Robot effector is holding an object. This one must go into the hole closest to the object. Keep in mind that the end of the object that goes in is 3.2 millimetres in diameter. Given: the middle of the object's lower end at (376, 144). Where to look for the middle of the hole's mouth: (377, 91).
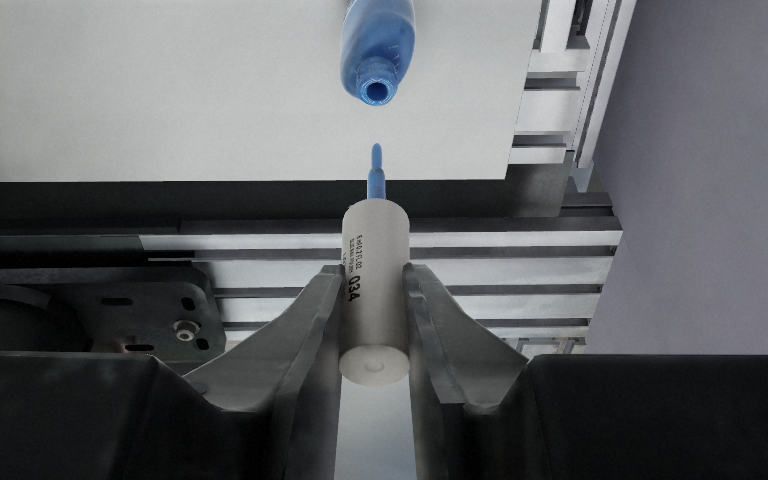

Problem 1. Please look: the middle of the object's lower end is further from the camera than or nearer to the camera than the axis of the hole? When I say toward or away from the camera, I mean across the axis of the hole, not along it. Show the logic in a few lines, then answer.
Leading end at (376, 144), hole at (377, 91)
Gap along the axis ≈ 18.5 mm
Pushed straight in, it lands at (376, 108)
Its miss has a component of 16.4 px further from the camera
Scale that way ≈ 2.8 px/mm
Offset = 16.4 / 2.8 = 5.9 mm
Answer: Further
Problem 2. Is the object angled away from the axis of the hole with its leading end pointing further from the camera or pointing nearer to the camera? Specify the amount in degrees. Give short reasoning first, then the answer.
If it were straight, the object would be seen about 37° from end-on
It's seen about 35° from end-on
Its rear end leans 37 - 35 = 2° nearer to the camera, so its leading end points further from the camera
Answer: 2° further
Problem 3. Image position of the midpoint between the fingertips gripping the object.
(374, 260)
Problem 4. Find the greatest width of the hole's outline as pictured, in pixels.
20
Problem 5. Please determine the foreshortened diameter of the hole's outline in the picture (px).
18
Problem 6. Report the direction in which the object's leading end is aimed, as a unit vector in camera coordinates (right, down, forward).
[0.00, -0.68, 0.73]
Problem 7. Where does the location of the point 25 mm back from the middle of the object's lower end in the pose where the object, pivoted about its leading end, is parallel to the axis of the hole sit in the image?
(377, 202)
